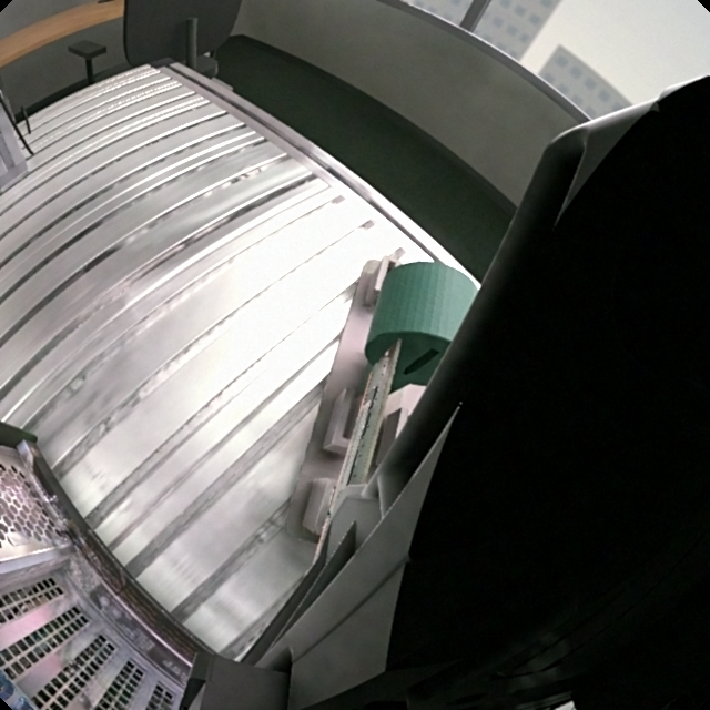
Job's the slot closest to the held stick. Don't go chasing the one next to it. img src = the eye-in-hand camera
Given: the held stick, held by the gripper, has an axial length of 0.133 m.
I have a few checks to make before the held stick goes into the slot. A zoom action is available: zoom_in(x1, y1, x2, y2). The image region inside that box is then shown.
zoom_in(260, 290, 500, 530)
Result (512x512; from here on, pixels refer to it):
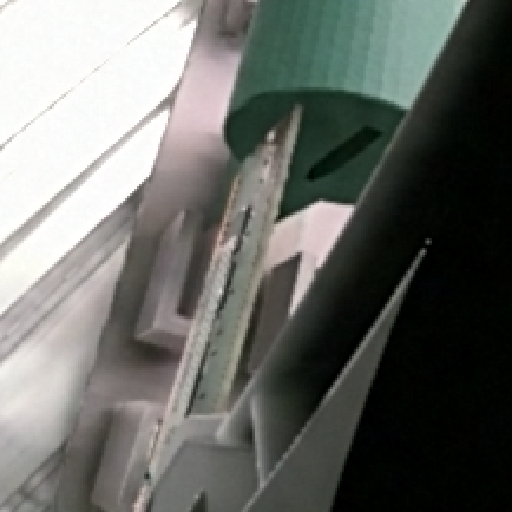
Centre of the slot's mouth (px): (339, 157)
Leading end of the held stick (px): (268, 138)
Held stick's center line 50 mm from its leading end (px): (205, 361)
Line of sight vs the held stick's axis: 57 degrees
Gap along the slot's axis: 0.2 cm
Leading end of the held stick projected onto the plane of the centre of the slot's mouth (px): (270, 129)
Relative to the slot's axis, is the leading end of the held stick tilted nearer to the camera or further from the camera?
Further
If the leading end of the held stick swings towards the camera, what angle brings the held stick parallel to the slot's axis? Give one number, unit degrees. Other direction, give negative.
6
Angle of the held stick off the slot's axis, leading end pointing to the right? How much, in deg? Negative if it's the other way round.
1
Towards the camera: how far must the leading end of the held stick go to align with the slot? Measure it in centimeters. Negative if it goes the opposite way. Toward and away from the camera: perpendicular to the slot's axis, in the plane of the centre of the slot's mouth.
-0.6
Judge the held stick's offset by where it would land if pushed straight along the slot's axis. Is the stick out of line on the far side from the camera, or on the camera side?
On the camera side, 6 mm.
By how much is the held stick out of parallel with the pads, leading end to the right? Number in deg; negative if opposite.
0
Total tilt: 6 degrees
